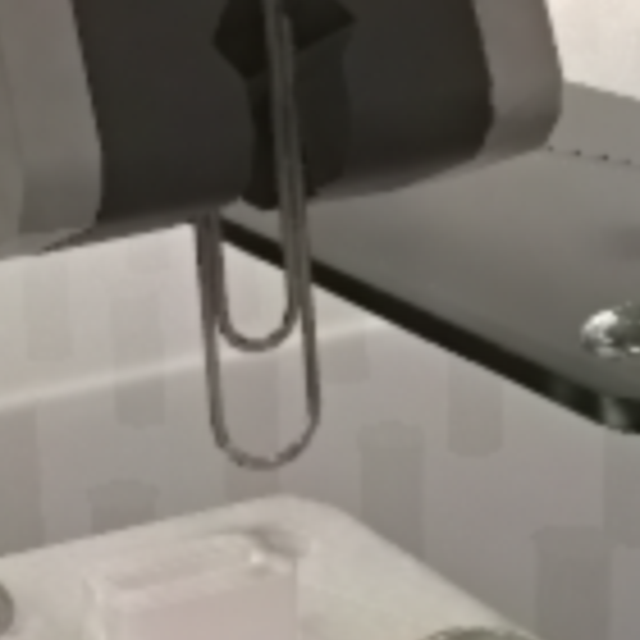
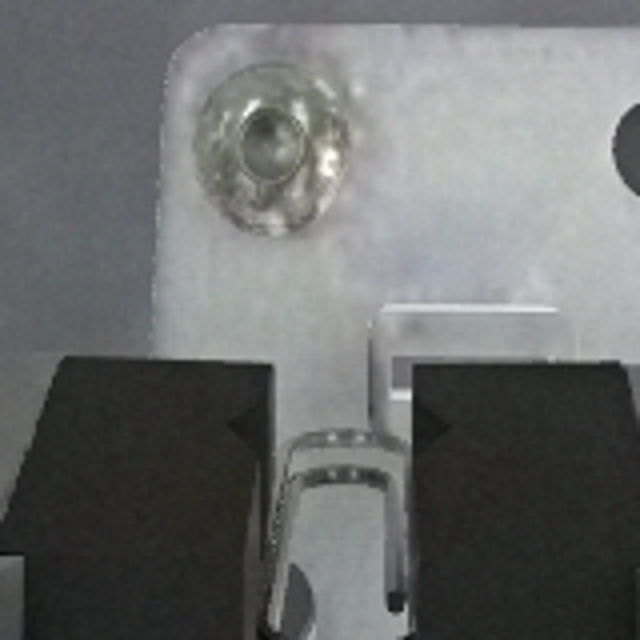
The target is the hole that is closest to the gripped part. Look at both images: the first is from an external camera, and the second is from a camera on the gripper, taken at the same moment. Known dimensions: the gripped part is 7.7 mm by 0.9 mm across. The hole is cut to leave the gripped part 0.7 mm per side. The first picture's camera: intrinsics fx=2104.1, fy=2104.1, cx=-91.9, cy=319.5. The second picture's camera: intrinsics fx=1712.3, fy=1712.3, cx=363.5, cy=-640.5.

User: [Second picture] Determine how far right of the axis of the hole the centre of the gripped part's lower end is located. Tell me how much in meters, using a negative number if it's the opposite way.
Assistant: -0.0073
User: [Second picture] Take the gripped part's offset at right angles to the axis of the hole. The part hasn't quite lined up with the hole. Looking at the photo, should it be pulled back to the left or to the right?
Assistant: It should be pulled back to the right.
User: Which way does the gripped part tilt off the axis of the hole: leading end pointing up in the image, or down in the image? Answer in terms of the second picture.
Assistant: up
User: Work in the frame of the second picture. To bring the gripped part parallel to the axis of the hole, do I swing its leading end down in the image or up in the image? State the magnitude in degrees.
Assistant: down, 6°
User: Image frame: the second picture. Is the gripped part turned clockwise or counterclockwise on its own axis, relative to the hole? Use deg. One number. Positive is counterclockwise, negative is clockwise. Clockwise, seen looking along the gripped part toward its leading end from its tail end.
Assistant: 0
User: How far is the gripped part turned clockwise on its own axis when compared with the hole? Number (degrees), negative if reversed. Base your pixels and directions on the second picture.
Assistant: 0
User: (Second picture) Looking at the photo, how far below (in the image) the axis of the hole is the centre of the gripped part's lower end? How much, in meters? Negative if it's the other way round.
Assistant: 0.0025
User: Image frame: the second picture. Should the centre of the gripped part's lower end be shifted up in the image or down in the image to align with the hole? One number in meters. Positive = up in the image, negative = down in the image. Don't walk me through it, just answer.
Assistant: 0.0025
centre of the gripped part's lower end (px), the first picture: (270, 470)
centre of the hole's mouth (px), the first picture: (188, 567)
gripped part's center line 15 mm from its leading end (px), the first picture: (252, 237)
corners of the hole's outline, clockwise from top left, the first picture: (108, 577), (249, 544), (267, 557), (124, 591)
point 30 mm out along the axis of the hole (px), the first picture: (166, 88)
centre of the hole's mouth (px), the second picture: (474, 378)
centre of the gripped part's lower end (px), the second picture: (348, 436)
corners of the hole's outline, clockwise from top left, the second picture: (391, 355), (556, 356), (558, 402), (391, 400)
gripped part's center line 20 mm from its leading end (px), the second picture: (339, 544)
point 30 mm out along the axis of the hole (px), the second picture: (510, 440)
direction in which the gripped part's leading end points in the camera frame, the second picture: [0.01, 0.35, 0.94]
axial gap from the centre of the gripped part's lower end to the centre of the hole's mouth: 0.0040 m
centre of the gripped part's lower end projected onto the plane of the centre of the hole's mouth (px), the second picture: (349, 428)
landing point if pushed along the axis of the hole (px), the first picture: (272, 528)
